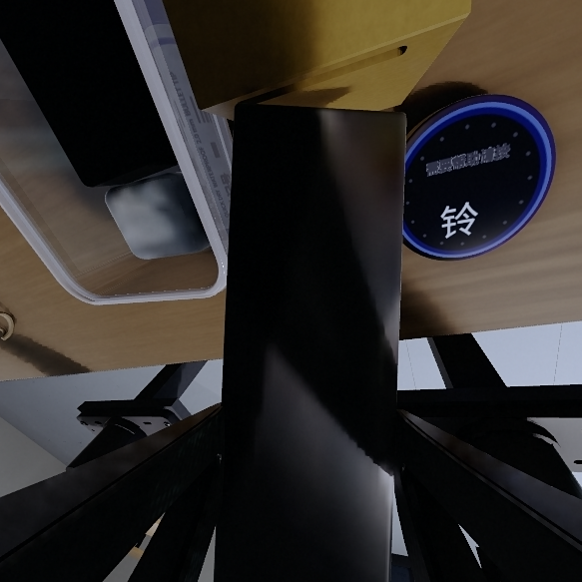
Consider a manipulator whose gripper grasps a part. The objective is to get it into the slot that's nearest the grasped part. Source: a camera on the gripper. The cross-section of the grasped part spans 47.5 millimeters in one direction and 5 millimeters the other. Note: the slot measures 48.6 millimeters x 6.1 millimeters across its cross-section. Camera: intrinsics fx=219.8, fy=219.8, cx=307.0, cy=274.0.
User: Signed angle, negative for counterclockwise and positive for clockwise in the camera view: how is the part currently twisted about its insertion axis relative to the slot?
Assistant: 15.1°
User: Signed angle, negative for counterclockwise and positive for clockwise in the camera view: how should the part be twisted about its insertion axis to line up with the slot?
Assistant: -15.1°
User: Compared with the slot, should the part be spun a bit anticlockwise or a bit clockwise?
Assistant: anticlockwise
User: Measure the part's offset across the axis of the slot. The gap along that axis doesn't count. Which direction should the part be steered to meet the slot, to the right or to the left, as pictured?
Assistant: It should be steered to the left.
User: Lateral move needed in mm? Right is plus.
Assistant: -0.6 mm
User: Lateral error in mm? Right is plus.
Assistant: 0.6 mm
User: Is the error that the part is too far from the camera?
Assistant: No
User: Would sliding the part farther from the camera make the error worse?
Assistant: No
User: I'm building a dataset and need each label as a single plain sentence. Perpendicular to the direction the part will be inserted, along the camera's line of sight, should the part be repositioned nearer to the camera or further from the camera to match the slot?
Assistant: It should be repositioned further from the camera.
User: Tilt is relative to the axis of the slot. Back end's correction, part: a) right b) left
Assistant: a
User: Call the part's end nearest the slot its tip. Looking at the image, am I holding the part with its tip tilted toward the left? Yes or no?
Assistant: No
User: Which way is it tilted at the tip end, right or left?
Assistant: right
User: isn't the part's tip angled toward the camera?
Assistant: no
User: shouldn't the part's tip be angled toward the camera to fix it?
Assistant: yes
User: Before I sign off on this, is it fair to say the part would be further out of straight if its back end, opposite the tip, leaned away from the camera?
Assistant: No
